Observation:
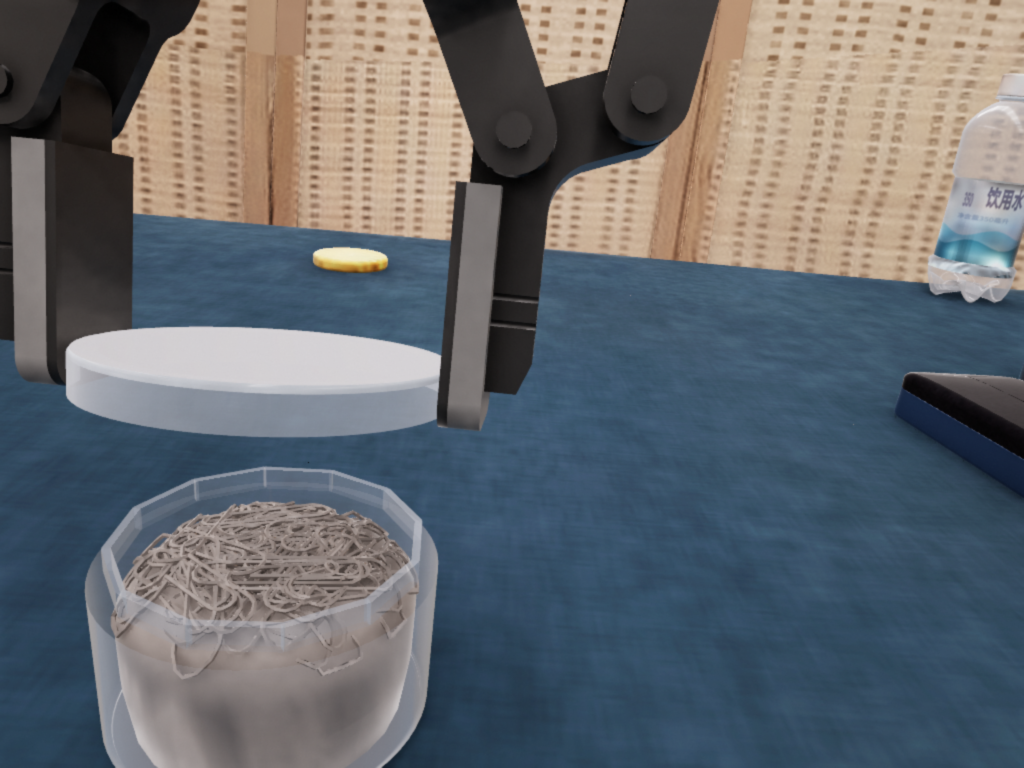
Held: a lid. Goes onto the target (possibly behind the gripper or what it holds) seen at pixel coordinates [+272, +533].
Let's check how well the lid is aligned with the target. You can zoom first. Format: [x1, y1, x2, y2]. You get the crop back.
[0, 70, 620, 690]
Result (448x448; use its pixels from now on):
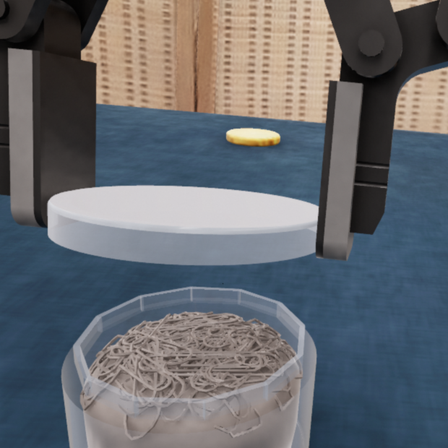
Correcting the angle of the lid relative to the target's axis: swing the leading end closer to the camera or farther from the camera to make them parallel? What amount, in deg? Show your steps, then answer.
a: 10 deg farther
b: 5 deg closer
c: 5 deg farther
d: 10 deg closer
If it were straight, the lid would be seen about 69° from end-on
It's seen about 79° from end-on
Its top leans 79 - 69 = 10° farther from the camera, so its leading end points closer to the camera
=> a
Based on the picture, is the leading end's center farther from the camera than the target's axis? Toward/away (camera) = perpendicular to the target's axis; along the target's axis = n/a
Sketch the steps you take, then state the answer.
Leading end at (196, 232), target at (196, 334)
Gap along the axis ≈ 25.6 mm
Pushed straight on, it lands at (197, 329)
Its miss has a component of 5.5 px farther from the camera
Scale that way ≈ 2.09 px/mm
Offset = 5.5 / 2.09 = 2.6 mm
=> Yes
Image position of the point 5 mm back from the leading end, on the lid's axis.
(197, 211)
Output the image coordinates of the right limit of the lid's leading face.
(322, 236)
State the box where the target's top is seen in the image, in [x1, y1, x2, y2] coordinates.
[74, 287, 305, 403]
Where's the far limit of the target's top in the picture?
(196, 286)
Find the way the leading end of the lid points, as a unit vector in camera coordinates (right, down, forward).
[-0.09, 0.98, 0.17]
